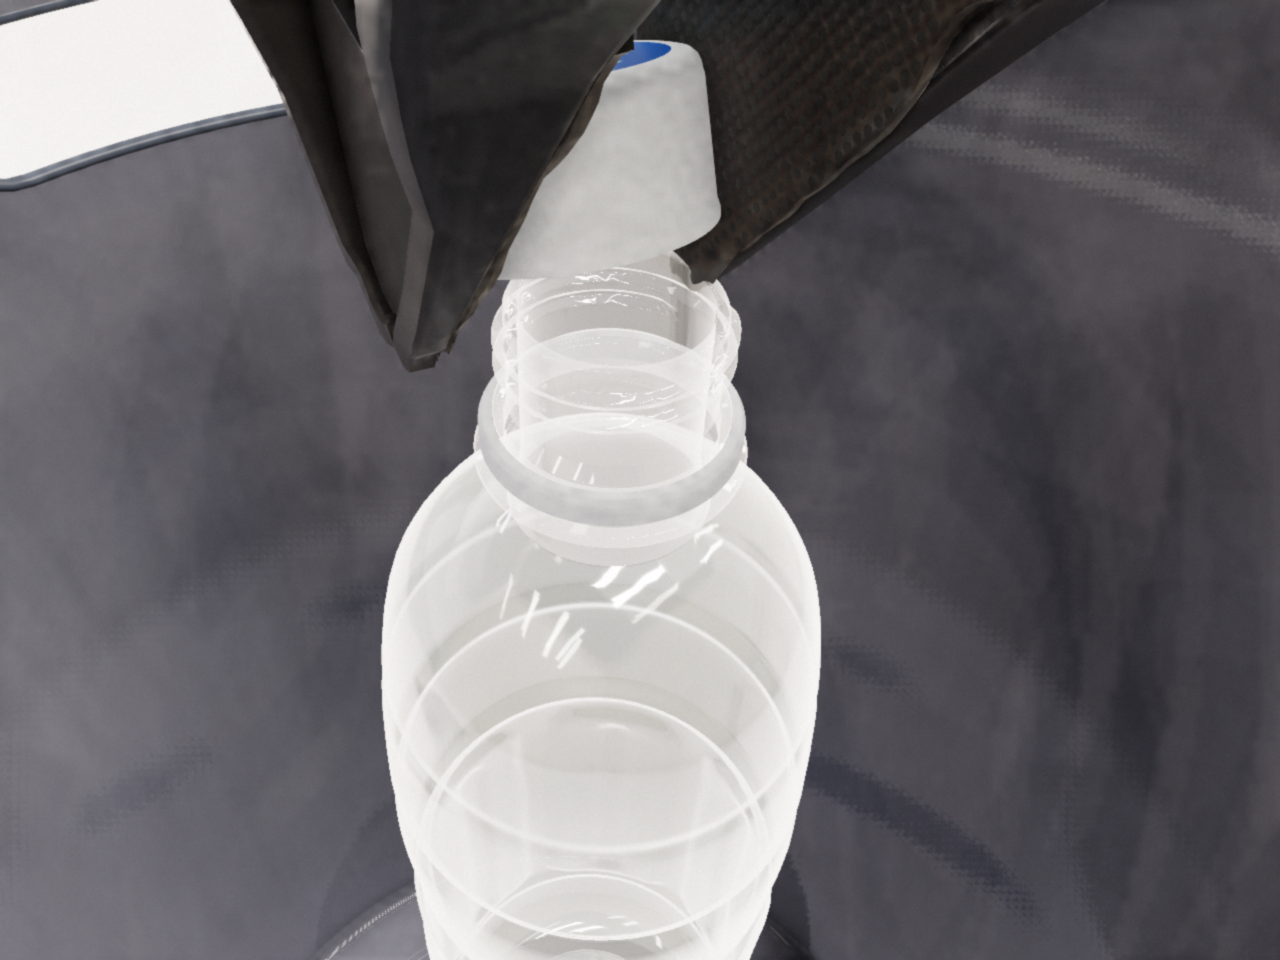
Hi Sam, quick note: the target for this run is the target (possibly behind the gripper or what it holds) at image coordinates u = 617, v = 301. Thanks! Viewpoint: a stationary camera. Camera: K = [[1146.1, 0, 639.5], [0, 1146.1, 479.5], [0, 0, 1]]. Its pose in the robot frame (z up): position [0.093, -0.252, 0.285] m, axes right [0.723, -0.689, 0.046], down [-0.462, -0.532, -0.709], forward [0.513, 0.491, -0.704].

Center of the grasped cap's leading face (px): (571, 231)
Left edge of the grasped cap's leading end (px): (423, 250)
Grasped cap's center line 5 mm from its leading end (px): (563, 182)
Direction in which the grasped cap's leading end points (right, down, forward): [0.12, 0.88, 0.46]
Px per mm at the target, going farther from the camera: 5.5
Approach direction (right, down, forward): [-0.05, 0.71, 0.70]
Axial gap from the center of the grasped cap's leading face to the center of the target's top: 7.7 mm
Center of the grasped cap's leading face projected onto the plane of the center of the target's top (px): (571, 292)
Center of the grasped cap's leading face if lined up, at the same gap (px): (619, 239)
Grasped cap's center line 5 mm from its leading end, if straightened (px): (571, 188)
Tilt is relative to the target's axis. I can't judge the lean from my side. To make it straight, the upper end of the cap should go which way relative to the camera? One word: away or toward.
toward
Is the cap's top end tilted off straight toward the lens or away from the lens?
Away from the lens, 17 degrees.
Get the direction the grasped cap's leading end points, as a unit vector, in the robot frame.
[-0.08, -0.33, -0.94]
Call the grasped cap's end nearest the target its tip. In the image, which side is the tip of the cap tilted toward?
Right
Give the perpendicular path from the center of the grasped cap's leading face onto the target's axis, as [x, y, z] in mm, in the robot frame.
[2.8, -4.3, 0.0]
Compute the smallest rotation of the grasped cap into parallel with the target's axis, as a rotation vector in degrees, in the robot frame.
[19, -5, 0]
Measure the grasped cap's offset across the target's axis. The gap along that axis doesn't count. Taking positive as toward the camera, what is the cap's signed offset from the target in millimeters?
-1.3 mm
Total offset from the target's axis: 5.2 mm
